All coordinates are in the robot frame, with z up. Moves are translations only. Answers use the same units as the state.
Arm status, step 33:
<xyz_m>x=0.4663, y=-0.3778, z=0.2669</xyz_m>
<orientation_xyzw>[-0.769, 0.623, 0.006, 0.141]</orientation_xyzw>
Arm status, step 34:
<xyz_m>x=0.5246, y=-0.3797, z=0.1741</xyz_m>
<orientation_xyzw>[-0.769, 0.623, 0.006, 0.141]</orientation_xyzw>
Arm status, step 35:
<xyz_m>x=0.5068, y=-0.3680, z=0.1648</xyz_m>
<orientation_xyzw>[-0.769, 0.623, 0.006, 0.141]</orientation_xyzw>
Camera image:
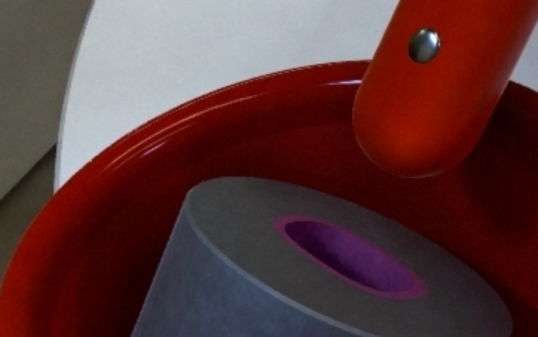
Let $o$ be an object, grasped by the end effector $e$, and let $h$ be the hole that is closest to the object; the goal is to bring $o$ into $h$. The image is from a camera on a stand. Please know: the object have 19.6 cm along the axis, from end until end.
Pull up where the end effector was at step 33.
x=0.4663, y=-0.3778, z=0.2669
